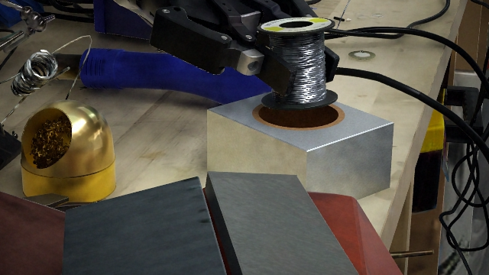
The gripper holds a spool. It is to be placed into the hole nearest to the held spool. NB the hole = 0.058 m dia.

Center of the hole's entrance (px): (298, 113)
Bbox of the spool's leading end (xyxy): [261, 90, 337, 110]
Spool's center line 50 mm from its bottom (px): (295, 31)
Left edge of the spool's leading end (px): (261, 102)
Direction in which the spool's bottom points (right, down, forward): [0.07, 0.95, 0.29]
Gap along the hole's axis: 11 mm
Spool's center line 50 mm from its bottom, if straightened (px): (301, 32)
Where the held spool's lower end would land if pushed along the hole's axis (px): (299, 113)

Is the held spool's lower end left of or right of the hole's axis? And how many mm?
Right, 1 mm

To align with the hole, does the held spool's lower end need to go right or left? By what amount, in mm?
Left, 1 mm

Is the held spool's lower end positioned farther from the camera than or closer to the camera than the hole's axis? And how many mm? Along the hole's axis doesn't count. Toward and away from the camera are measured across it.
Closer, 1 mm

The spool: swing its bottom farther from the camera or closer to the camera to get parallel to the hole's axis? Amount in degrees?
Farther, 4°

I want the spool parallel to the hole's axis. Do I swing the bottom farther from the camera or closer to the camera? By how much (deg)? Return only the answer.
Farther, 4°
